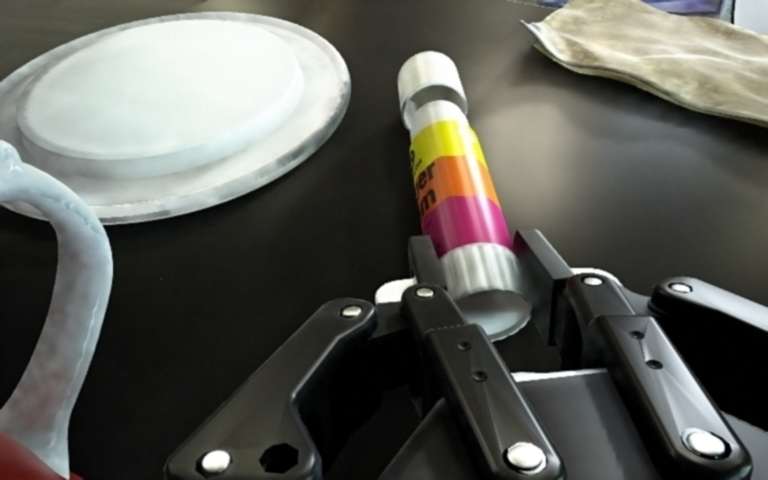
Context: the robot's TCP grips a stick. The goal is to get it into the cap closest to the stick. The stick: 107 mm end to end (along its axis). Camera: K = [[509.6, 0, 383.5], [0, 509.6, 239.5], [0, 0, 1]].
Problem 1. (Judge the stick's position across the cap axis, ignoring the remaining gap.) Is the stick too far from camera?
Yes
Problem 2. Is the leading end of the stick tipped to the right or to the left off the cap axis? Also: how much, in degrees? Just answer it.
1.2° left
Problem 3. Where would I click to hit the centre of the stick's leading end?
(437, 123)
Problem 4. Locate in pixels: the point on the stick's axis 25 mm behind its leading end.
(445, 156)
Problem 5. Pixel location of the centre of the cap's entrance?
(434, 112)
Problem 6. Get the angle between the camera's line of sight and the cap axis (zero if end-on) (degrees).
33.8
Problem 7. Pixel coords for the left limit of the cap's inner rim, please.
(404, 119)
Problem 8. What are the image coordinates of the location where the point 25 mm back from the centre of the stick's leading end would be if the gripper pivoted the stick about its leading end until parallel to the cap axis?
(444, 157)
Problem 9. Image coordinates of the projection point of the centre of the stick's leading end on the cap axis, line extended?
(435, 119)
